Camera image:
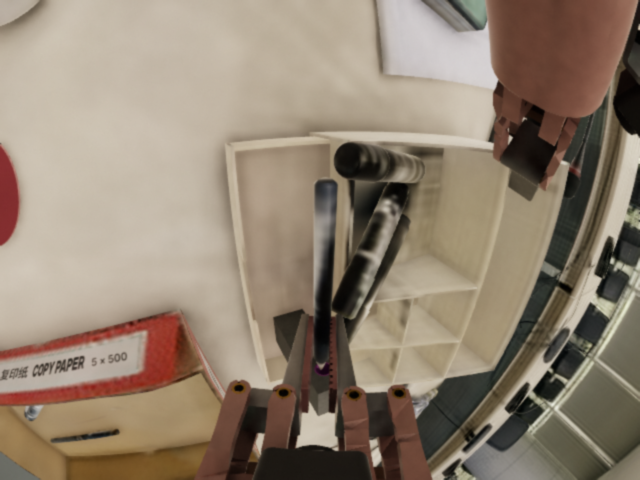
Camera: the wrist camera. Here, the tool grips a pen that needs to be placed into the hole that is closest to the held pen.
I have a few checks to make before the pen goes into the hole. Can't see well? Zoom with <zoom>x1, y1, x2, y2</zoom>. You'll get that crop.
<zoom>260, 300, 360, 400</zoom>
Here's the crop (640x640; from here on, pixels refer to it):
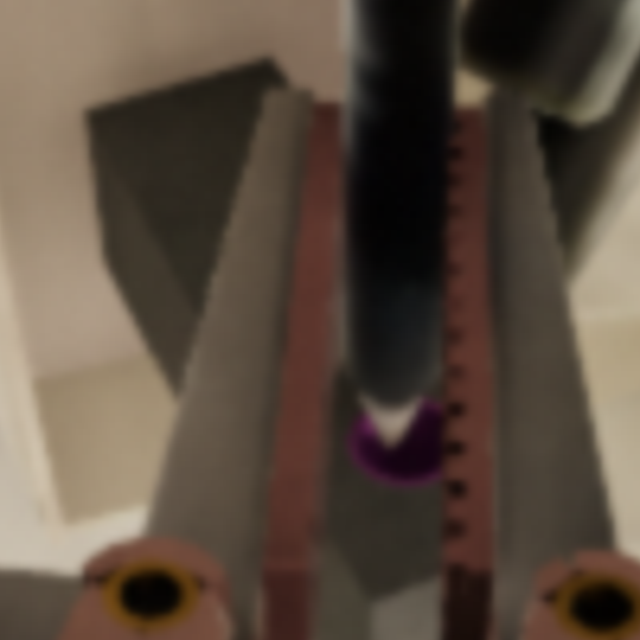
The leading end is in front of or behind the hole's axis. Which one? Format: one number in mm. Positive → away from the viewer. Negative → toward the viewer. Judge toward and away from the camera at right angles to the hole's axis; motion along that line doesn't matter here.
-0.6
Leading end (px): [390, 442]
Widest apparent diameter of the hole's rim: 101 px
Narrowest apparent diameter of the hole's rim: 76 px
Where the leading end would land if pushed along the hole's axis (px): [390, 444]
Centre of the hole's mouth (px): [406, 440]
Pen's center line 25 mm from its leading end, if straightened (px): [391, 297]
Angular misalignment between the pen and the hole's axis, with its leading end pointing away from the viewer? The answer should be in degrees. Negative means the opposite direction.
8.9
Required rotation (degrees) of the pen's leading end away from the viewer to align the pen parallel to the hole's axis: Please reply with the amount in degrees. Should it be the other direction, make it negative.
-8.9
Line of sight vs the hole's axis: 38.4 degrees
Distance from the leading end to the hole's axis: 2.0 mm
